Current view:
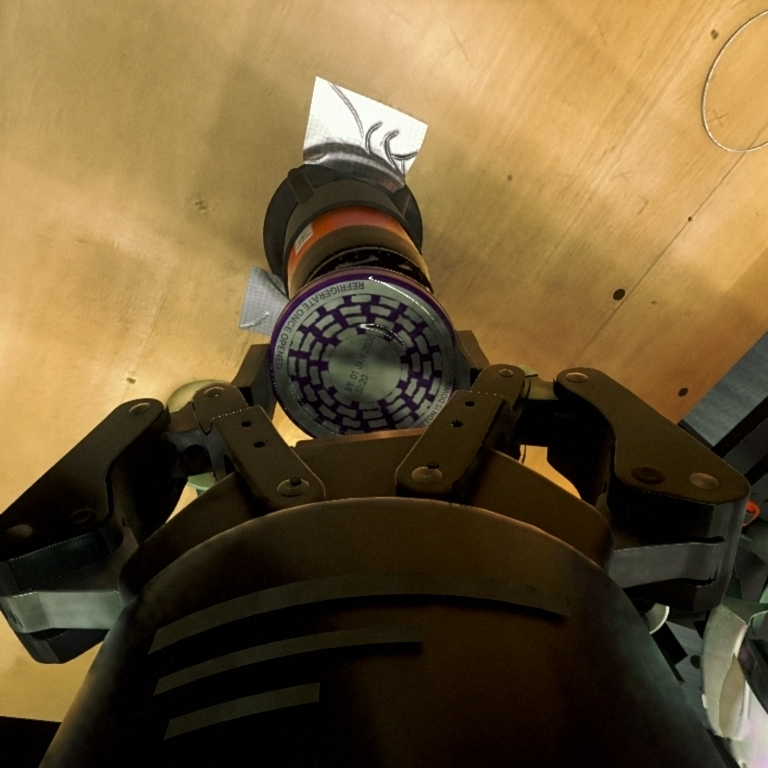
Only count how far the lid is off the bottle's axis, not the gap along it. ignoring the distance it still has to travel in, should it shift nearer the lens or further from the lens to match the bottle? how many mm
further from the lens, 12 mm
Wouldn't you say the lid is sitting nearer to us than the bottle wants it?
Yes
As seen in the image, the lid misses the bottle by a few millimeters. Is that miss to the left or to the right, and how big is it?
To the left, 7 mm
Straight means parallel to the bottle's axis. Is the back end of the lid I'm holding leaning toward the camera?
Yes.
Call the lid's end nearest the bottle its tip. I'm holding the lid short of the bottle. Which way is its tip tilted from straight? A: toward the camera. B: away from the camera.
B
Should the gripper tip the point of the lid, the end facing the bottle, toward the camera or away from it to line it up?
Toward the camera
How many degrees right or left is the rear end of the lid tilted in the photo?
4° left.
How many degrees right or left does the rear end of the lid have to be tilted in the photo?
4° right.
